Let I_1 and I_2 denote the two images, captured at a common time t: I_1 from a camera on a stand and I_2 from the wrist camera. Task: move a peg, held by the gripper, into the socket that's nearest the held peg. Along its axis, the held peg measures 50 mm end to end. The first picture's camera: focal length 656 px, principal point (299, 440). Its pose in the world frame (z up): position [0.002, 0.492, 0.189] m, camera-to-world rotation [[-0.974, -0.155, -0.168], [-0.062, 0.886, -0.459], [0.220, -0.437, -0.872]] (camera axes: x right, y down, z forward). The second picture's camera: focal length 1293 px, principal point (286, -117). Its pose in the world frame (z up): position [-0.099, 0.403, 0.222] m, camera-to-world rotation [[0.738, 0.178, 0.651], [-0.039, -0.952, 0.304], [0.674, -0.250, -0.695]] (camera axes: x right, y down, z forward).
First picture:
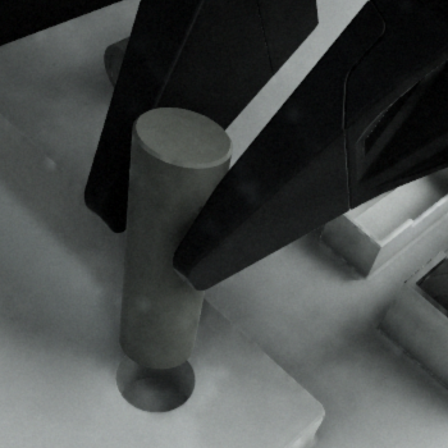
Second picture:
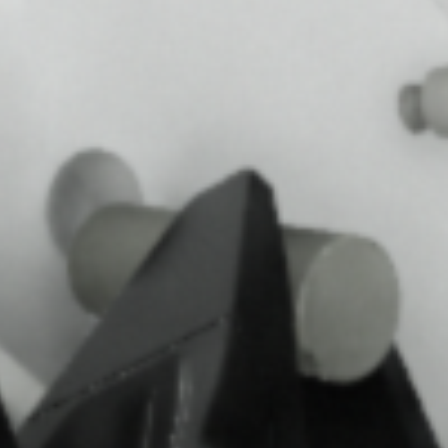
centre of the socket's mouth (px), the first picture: (156, 378)
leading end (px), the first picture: (156, 342)
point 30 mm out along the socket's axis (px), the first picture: (160, 291)
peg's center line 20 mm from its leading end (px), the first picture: (165, 273)
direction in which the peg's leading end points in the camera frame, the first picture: [-0.26, 0.56, 0.79]
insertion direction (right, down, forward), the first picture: [-0.22, 0.44, 0.87]
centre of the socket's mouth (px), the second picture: (97, 208)
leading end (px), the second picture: (115, 260)
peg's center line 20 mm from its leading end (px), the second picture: (198, 277)
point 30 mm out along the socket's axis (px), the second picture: (230, 190)
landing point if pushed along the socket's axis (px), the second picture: (103, 261)
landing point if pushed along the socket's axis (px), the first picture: (156, 349)
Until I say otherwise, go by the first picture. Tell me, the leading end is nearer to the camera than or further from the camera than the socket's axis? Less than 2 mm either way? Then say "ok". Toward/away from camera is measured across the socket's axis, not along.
further
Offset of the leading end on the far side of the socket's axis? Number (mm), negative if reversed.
+7.5
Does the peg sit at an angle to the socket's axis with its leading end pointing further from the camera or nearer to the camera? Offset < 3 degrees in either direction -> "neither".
nearer
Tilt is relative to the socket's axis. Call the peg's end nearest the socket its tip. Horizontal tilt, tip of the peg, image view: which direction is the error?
Left
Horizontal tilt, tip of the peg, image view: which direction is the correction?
Right
